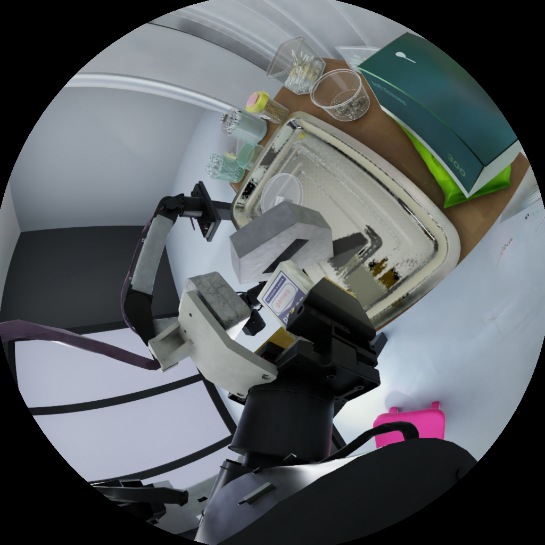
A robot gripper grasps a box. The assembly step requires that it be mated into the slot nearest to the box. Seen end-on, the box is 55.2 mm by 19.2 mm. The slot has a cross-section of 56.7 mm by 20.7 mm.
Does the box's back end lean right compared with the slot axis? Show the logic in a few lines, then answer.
Leading end at (272, 279)
30 mm back along its center line: (291, 299)
If it were straight, that would be at (285, 304)
The difference has a component of 8.0 px right
At about 0.98 px/mm, that's 8.0 / 0.98 = 8.2 mm
Its back end leans asin(8.2 / 30) = 16° that way, so its leading end points left
Final answer: Yes

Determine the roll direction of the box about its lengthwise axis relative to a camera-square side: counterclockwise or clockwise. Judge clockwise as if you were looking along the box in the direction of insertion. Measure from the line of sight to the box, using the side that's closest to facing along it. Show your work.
Across its leading end, its midline runs from (261, 296) to (285, 260)
Square to the camera, that would run from (253, 297) to (291, 261)
So it's rolled about 36° counterclockwise
Final answer: Counterclockwise

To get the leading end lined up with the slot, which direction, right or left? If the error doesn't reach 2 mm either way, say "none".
Right

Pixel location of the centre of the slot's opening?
(284, 257)

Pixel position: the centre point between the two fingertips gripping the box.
(305, 309)

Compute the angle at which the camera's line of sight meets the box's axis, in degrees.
72

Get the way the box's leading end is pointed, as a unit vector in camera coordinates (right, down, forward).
[-0.65, -0.68, 0.34]

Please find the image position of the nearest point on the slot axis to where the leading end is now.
(288, 264)

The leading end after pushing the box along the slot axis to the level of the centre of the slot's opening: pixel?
(269, 273)
